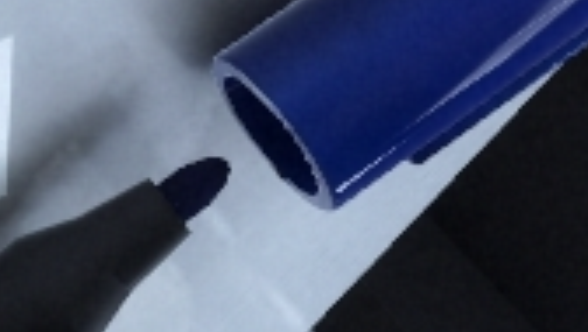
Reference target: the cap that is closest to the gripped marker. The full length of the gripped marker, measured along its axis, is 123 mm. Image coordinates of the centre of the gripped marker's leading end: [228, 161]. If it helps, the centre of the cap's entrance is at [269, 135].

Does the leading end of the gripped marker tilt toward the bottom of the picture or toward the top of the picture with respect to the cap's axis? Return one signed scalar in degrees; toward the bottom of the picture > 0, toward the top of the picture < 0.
-1
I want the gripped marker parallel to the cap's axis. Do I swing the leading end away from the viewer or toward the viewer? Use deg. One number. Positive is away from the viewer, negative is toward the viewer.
4
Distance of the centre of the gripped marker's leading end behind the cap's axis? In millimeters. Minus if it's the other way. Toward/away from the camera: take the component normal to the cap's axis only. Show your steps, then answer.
Leading end at [228, 161], cap at [269, 135]
Gap along the axis ≈ 3.9 mm
Pushed straight in, it lands at [261, 137]
Its miss has a component of 7.4 px away from the viewer
Scale that way ≈ 2.36 px/mm
Offset = 7.4 / 2.36 = 3.1 mm
Answer: 3.1
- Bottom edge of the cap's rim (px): [315, 195]
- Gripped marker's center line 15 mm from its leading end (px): [104, 253]
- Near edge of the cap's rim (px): [284, 125]
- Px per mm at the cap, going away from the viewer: 2.5
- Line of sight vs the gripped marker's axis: 85 degrees
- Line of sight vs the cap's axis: 77 degrees
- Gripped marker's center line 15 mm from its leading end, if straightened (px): [101, 251]
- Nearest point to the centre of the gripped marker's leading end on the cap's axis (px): [234, 160]
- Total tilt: 5 degrees
